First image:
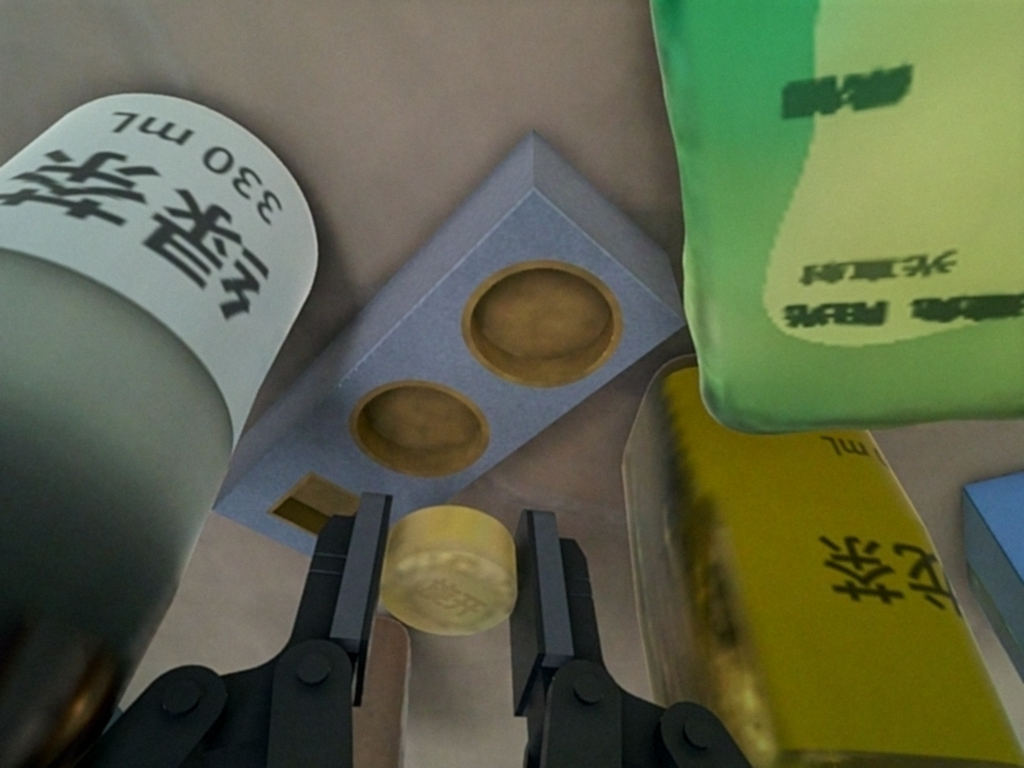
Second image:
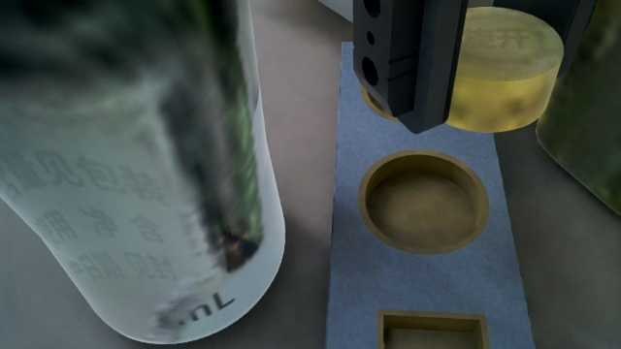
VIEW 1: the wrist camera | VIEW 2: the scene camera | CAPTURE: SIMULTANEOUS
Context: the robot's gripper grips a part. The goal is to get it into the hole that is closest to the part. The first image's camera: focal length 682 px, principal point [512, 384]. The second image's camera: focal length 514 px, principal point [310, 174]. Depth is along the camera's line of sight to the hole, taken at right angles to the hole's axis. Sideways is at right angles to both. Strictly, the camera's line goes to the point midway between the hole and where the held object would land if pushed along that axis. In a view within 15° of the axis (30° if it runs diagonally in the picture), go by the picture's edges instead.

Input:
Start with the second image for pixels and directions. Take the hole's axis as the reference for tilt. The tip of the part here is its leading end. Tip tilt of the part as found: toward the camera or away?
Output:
As found, the tip is tilted 3° toward the camera.
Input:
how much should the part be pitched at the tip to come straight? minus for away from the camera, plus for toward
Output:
-3°
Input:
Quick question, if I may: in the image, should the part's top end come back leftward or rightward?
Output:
It should come back 3° rightward.
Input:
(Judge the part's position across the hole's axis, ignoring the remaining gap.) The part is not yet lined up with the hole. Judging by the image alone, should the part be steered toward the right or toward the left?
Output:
Toward the left
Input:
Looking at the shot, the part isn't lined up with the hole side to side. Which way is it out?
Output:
Right
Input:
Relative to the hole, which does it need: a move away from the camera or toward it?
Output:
toward
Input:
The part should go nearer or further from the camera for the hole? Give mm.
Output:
Nearer, 8.7 mm.
